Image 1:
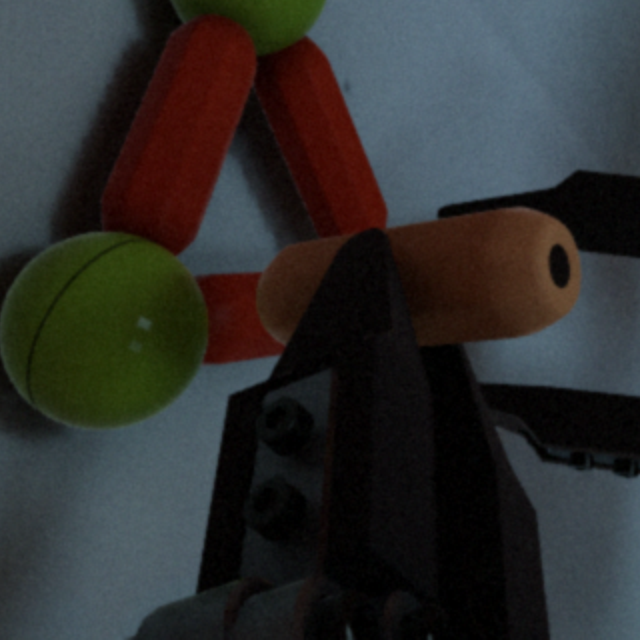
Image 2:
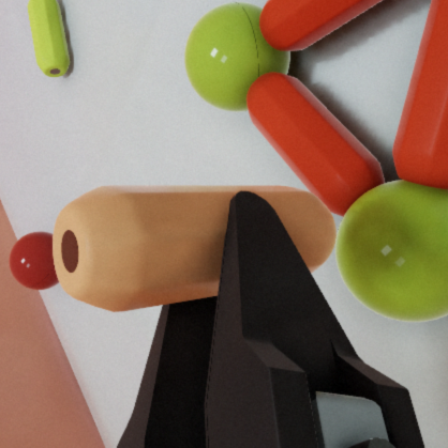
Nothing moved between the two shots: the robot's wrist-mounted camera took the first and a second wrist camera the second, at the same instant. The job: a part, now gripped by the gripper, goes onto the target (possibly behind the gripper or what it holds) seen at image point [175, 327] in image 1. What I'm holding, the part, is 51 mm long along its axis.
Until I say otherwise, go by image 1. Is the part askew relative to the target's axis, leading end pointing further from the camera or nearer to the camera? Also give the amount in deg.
1 degree further
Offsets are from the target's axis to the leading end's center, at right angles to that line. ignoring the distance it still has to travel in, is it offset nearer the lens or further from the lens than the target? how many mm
further from the lens, 5.6 mm
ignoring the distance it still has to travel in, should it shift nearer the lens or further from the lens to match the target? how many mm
nearer the lens, 5.6 mm
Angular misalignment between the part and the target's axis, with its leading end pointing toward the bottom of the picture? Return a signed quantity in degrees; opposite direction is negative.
3
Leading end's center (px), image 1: (282, 301)
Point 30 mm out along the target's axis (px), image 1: (315, 320)
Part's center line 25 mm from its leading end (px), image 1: (406, 285)
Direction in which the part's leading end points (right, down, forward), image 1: [-0.84, 0.13, 0.54]
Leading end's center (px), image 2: (311, 231)
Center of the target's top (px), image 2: (369, 256)
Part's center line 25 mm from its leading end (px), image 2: (213, 239)
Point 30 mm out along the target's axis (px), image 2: (279, 269)
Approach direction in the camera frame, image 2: [0.76, -0.03, 0.65]
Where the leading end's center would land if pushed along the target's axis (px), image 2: (363, 227)
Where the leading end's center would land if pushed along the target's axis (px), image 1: (200, 306)
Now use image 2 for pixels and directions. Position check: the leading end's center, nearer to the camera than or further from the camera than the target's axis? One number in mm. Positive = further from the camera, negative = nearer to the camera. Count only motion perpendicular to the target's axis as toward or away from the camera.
0.5
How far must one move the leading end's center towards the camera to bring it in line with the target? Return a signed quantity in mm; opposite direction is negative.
0.5
